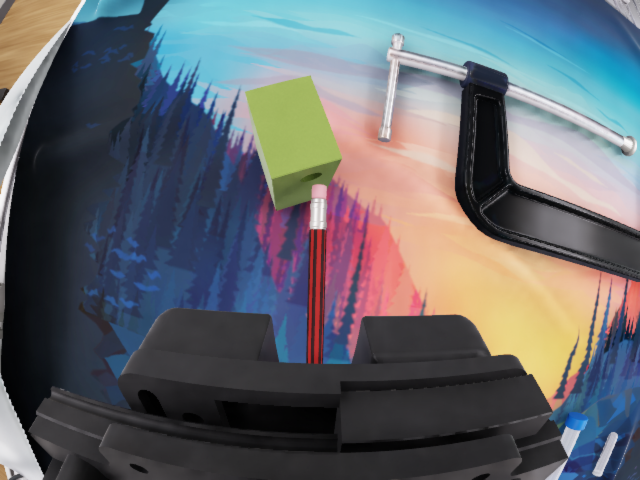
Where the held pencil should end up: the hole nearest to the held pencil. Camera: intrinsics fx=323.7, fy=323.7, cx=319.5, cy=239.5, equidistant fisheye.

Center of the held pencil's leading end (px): (319, 185)
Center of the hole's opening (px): (311, 177)
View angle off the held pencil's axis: 77°
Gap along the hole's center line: 7 mm
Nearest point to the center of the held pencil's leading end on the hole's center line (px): (315, 189)
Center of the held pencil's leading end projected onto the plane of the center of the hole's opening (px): (314, 172)
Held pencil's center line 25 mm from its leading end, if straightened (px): (335, 233)

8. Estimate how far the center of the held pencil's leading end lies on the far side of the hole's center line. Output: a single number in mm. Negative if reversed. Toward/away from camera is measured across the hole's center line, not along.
-6

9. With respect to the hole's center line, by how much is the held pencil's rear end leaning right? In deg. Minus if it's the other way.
-20
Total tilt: 20°
